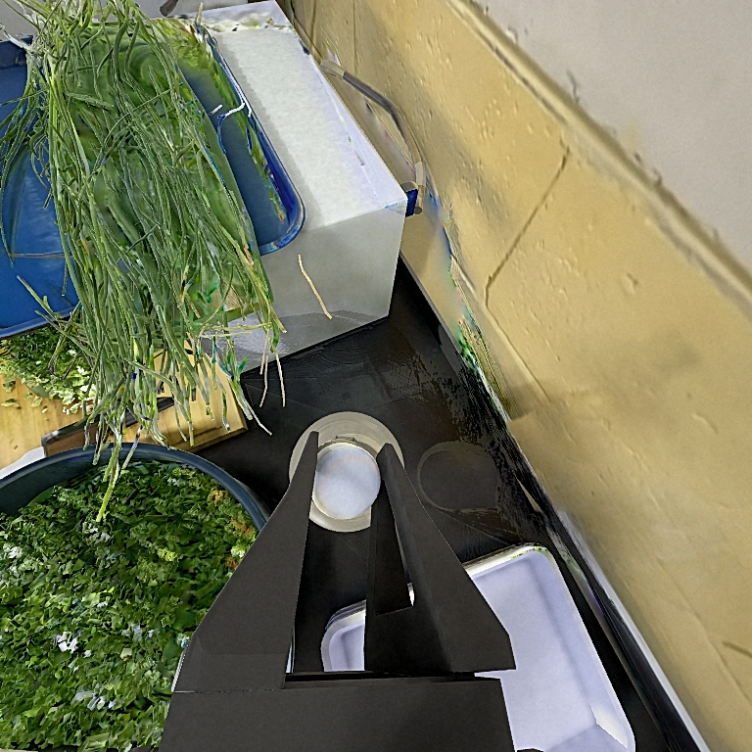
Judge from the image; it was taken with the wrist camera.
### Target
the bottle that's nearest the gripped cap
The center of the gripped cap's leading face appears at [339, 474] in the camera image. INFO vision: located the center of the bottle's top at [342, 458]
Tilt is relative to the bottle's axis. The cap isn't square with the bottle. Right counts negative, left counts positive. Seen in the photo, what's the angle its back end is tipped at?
-13°
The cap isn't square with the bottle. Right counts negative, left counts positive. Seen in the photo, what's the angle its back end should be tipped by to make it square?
13°
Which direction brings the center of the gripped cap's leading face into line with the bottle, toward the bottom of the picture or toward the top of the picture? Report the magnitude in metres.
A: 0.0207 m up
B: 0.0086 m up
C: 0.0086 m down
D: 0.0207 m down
B
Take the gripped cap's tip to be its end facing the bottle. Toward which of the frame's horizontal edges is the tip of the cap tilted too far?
Toward the top edge
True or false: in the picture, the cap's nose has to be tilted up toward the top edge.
False
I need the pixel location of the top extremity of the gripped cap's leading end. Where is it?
[342, 438]
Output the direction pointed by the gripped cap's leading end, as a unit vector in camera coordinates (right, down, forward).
[-0.27, 0.14, 0.95]
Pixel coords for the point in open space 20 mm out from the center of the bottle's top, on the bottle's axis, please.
[340, 455]
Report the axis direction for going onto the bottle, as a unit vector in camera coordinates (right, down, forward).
[-0.06, 0.34, 0.94]
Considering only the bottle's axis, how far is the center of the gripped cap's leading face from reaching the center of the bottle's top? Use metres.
Can't tell exactly from nearly end-on: roughly 0.0040 to 0.0220 m. A side view would help.
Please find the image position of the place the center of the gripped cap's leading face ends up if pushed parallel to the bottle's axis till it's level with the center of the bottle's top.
[341, 475]
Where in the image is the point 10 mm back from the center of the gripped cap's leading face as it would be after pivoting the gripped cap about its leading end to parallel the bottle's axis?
[338, 473]
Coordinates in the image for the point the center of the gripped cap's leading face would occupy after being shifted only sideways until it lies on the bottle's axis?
[340, 455]
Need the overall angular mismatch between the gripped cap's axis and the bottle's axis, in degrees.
17
